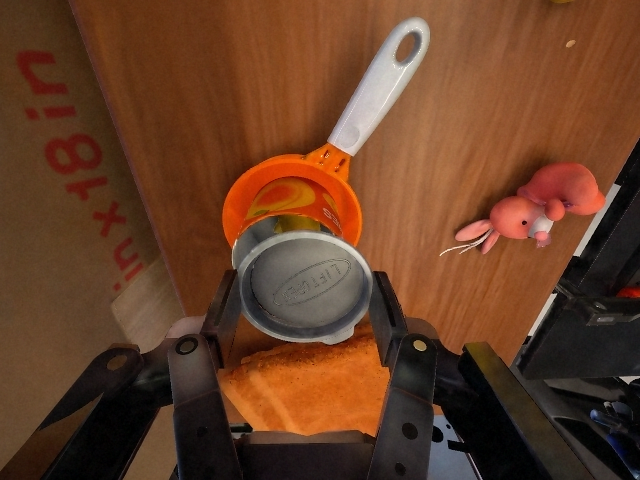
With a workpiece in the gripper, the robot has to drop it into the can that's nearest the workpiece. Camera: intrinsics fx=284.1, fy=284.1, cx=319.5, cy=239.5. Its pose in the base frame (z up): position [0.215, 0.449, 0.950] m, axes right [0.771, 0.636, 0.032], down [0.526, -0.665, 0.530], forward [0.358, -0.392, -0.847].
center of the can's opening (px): (289, 263)
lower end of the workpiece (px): (305, 281)
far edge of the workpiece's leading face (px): (302, 326)
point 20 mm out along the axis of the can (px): (287, 288)
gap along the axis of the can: 18 mm
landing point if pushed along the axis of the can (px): (305, 260)
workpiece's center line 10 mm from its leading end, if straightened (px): (305, 295)
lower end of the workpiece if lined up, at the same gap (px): (287, 285)
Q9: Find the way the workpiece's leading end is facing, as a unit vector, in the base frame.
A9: [0.04, -0.05, -1.00]
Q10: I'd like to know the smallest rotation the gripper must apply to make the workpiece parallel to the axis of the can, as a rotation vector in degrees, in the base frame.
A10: [3, 2, 0]
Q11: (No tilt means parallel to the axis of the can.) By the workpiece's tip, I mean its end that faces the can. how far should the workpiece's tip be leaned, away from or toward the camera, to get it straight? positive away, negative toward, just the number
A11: -3.7°
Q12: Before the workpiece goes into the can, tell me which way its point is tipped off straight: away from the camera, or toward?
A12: Away
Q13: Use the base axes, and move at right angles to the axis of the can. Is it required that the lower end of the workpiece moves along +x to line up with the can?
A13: no
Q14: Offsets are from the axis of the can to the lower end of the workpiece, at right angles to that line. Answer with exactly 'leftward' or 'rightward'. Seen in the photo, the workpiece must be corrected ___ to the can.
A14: leftward
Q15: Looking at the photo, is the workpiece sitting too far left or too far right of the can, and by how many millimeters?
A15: Too far right, 9 mm
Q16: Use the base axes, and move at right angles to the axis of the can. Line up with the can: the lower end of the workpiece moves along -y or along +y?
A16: -y
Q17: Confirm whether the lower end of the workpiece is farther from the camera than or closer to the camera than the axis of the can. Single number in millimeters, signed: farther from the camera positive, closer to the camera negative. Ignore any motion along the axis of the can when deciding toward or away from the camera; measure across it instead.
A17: -3
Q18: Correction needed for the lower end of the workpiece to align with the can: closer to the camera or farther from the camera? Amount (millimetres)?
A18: 3 mm farther
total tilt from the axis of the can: 3.7°
